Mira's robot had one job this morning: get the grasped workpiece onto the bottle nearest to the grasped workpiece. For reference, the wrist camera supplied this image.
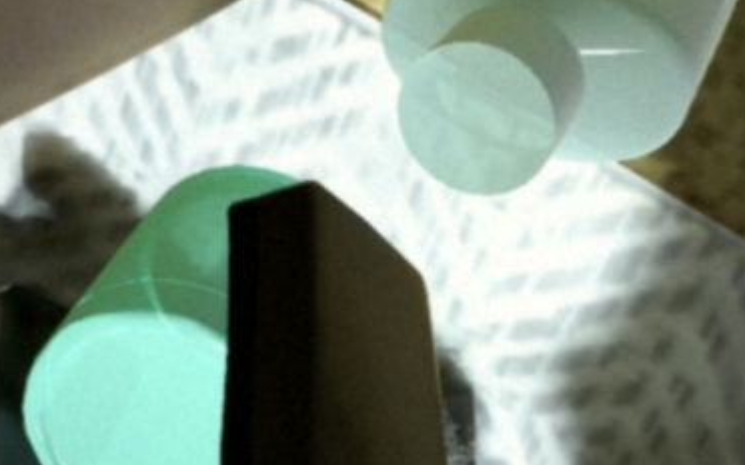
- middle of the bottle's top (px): [474, 120]
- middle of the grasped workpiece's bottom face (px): [254, 273]
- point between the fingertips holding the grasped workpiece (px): [185, 283]
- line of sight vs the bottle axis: 28°
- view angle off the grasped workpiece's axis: 34°
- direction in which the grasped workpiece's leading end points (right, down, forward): [0.22, -0.33, 0.92]
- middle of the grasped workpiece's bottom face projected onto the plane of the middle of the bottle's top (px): [368, 154]
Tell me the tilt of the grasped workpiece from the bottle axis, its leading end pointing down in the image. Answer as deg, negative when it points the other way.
-1
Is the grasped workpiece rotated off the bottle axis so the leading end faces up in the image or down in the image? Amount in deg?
1° up
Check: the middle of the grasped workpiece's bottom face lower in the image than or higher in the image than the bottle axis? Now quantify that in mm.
6.1 mm lower
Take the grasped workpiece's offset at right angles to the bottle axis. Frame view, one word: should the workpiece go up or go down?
up
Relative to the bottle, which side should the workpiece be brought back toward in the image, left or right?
Right
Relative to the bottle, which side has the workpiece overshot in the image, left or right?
Left
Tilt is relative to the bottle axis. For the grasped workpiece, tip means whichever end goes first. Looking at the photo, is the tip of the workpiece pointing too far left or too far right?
It's pointing too far left.
